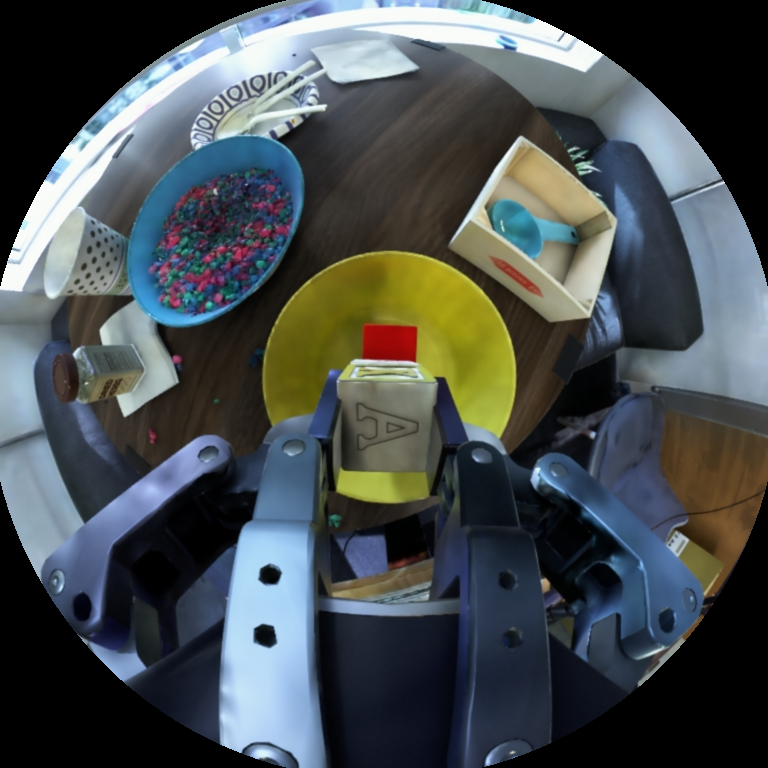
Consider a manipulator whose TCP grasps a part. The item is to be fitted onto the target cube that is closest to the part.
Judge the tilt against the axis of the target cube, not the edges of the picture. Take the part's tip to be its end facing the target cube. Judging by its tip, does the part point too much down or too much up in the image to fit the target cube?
up
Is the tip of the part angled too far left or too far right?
Too far right
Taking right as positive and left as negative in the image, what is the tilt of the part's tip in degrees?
3°
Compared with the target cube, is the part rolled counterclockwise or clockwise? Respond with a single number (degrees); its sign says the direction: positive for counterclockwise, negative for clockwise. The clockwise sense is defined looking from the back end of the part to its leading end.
+2
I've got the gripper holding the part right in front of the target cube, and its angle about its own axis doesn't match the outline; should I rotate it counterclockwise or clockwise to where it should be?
Rotate it 2° clockwise.
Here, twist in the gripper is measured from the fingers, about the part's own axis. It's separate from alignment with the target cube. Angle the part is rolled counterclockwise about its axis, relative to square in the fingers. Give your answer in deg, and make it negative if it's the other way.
+3
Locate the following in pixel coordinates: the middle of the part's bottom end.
(385, 401)
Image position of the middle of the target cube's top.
(384, 397)
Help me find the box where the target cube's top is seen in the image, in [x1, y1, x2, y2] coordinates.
[348, 361, 422, 431]
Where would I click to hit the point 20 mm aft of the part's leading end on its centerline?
(386, 419)
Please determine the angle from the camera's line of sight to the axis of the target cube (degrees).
11
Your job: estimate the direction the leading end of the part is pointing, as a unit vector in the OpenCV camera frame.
[-0.01, -0.24, 0.97]
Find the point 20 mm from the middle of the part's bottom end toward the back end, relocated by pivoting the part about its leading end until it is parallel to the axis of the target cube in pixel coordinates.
(388, 412)
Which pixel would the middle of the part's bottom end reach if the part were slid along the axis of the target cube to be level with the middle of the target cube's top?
(384, 398)
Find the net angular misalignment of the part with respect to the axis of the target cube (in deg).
7
